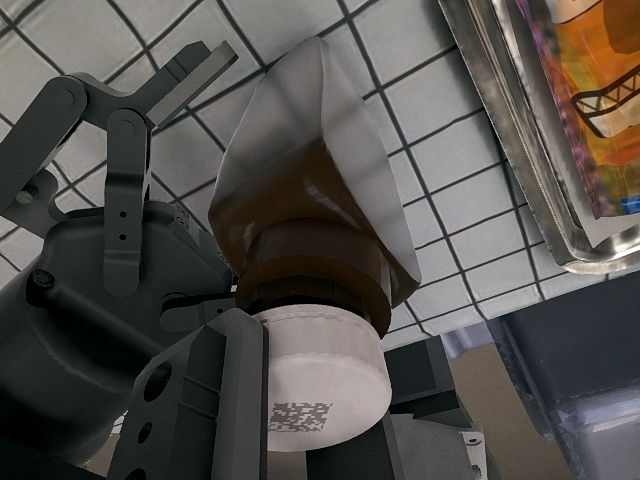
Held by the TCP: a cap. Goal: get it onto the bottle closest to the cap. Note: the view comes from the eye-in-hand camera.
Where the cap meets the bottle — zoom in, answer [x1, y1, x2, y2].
[190, 250, 420, 480]
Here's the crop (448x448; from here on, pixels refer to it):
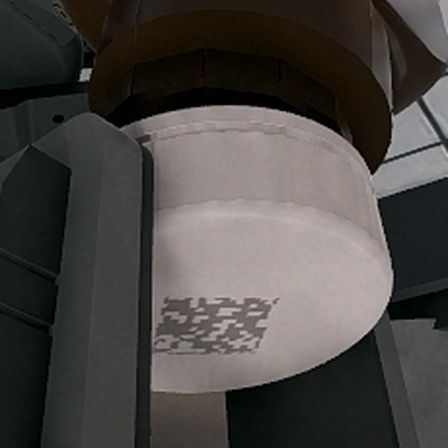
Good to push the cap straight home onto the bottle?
No. Swing the cap's tail end 6° left, pivoting on its leading end. Move the cap 2.4 mm toward the camera. Then guide it straight on.
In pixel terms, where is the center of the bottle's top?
(217, 173)
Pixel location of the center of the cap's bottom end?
(213, 213)
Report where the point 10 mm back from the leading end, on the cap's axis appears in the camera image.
(219, 292)
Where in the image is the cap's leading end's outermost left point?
(47, 222)
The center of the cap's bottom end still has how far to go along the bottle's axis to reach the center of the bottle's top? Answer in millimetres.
4.1 mm
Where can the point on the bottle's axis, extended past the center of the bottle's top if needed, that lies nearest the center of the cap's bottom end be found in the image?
(216, 201)
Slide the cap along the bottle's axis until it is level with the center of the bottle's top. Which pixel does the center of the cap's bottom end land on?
(214, 185)
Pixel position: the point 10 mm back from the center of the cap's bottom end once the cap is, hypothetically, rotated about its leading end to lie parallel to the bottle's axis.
(209, 292)
